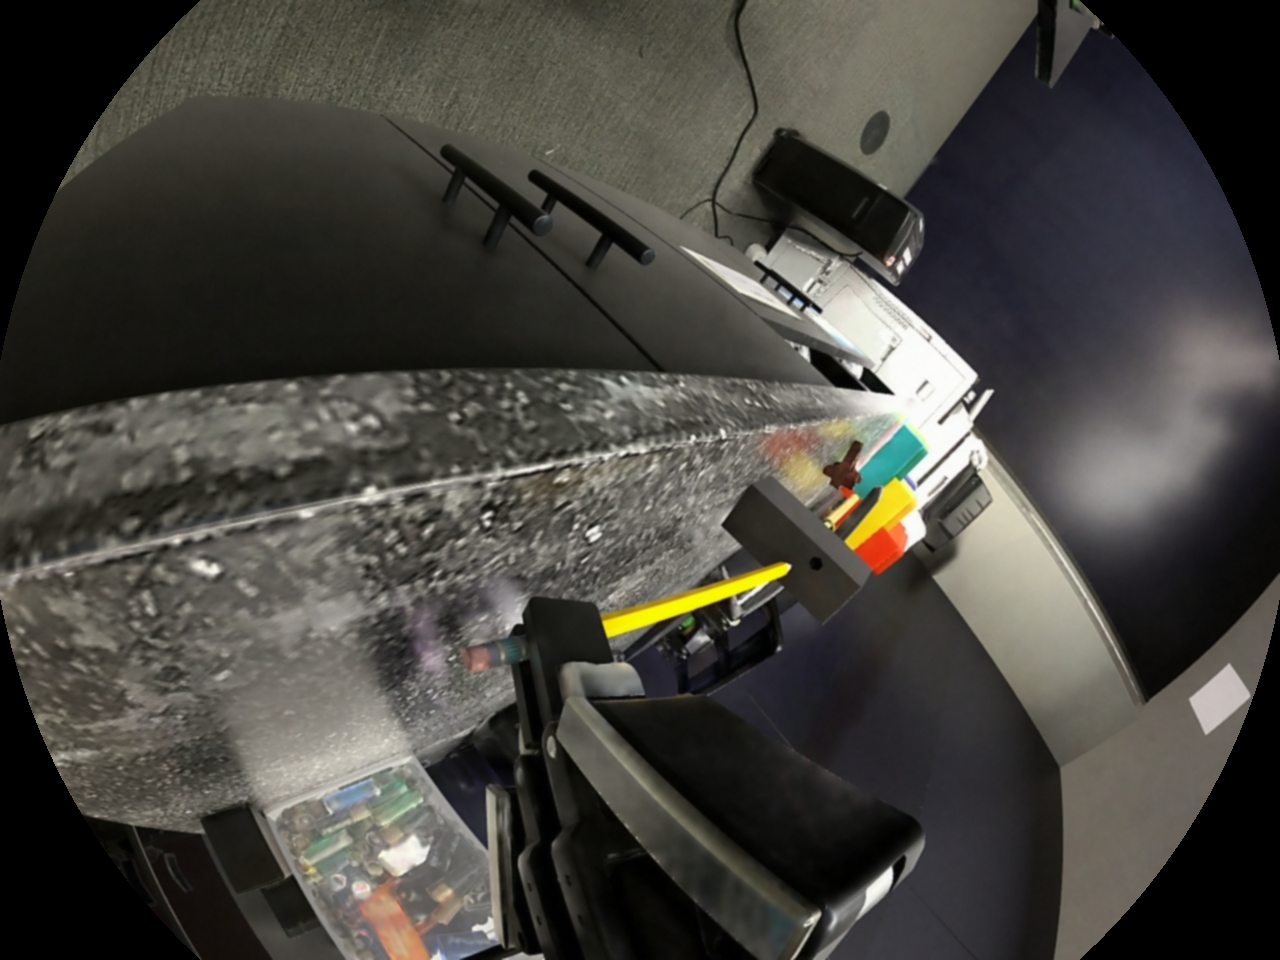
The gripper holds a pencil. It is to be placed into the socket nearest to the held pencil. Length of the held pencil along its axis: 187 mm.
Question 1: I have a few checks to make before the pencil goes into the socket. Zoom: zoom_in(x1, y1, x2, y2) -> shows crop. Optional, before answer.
zoom_in(730, 520, 830, 620)
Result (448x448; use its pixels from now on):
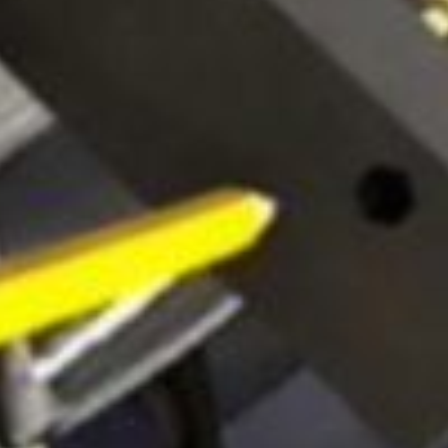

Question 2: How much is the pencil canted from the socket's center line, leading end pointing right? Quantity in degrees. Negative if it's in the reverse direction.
4.3

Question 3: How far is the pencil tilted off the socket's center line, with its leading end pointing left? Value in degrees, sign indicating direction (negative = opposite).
-4.3

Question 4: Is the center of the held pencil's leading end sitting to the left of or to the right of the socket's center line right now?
left

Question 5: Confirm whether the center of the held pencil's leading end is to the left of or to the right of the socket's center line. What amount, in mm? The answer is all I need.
left, 13.7 mm

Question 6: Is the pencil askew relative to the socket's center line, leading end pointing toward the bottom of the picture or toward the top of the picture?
down

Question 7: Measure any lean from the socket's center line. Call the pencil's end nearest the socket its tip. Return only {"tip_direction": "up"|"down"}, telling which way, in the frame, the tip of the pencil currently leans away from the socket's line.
{"tip_direction": "down"}
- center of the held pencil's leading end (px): [270, 205]
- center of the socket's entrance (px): [384, 195]
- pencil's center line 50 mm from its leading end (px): [73, 276]
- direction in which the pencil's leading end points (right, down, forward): [0.69, 0.01, 0.73]
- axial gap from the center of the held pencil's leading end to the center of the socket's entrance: 4.2 mm
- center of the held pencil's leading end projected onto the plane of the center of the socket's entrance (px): [282, 194]
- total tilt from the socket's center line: 10.2°
